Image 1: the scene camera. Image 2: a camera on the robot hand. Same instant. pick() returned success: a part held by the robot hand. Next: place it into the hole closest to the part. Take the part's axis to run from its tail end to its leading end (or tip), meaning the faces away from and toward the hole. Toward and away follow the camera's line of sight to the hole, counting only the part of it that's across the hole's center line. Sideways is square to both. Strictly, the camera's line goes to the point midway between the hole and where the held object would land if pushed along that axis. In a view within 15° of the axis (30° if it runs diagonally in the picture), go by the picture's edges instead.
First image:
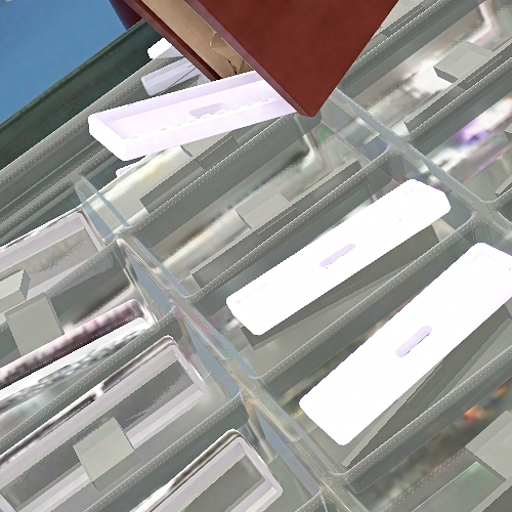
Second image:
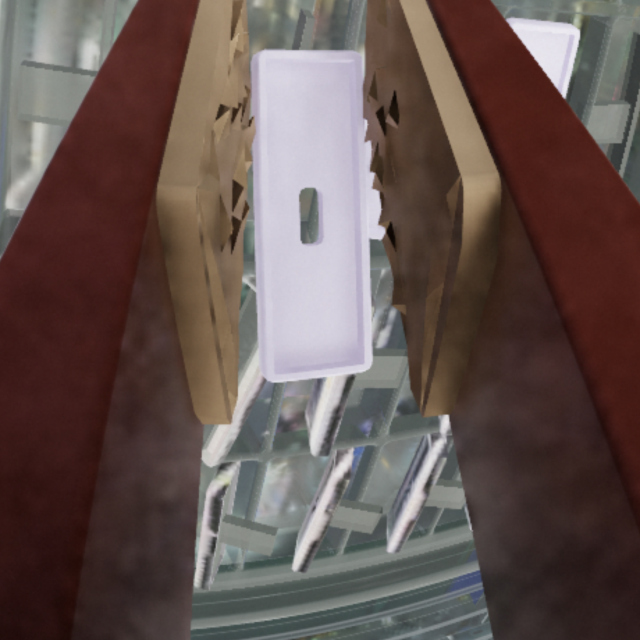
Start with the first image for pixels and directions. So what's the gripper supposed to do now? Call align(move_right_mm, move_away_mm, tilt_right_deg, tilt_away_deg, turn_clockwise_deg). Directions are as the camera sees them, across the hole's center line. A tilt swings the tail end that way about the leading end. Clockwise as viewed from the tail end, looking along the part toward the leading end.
align(1.0, 1.8, -24, -9, 4)
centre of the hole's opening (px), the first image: [256, 190]
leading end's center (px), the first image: [209, 119]
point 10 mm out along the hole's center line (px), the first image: [233, 149]
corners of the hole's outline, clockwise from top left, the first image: [131, 233], [321, 92], [389, 145], [185, 298]
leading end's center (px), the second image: [307, 215]
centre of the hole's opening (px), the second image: [252, 134]
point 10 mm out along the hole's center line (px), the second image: [273, 168]
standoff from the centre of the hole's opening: 19 mm
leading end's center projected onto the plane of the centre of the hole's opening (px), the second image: [262, 144]
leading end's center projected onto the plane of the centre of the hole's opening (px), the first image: [254, 199]
